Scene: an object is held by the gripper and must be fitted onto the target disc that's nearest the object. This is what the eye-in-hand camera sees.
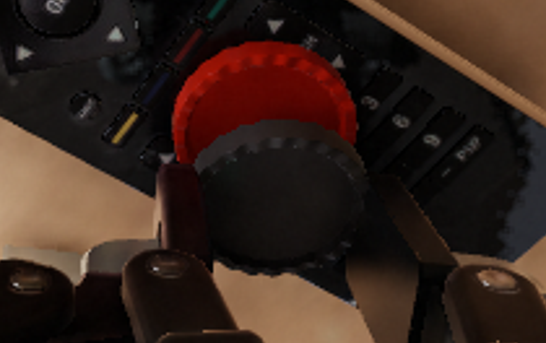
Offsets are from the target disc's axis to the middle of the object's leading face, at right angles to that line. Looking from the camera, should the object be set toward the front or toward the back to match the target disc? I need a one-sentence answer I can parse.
It should be set toward the front.

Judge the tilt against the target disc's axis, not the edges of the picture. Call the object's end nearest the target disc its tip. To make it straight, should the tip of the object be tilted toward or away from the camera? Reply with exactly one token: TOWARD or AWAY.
AWAY
